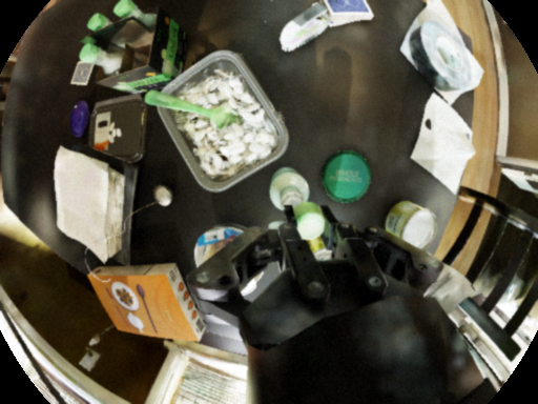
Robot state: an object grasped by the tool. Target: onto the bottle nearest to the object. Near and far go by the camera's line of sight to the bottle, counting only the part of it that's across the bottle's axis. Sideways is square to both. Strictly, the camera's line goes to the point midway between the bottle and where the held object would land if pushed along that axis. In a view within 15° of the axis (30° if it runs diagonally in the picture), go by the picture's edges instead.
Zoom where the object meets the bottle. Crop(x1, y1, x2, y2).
crop(250, 150, 360, 260)
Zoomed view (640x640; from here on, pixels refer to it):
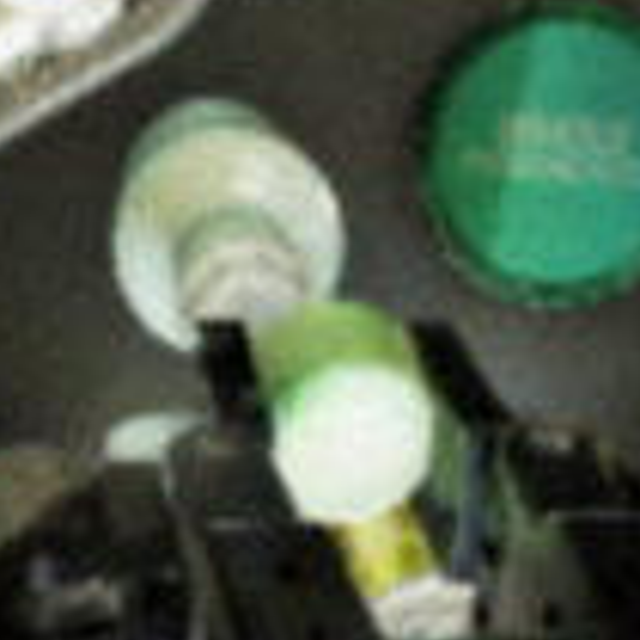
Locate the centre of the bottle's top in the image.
(254, 331)
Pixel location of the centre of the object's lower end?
(323, 381)
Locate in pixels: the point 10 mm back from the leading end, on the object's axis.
(336, 416)
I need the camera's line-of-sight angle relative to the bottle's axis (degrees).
16
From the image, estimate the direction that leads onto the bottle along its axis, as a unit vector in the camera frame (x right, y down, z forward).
[0.04, -0.24, 0.97]
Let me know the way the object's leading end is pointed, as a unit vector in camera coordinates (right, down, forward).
[-0.01, -0.41, 0.91]
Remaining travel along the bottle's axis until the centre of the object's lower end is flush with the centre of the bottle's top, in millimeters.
Can't tell exactly at this size: probably 4 to 23 mm. A closer look would settle it.
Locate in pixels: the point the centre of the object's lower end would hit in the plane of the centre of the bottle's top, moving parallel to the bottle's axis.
(310, 350)
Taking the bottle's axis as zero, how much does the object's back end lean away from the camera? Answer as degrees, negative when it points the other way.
10
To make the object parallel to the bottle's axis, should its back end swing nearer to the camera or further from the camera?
Nearer
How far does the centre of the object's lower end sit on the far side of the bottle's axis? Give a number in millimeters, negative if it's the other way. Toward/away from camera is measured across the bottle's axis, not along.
6.0
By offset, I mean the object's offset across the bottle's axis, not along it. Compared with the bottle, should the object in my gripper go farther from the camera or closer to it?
It should go closer to the camera.
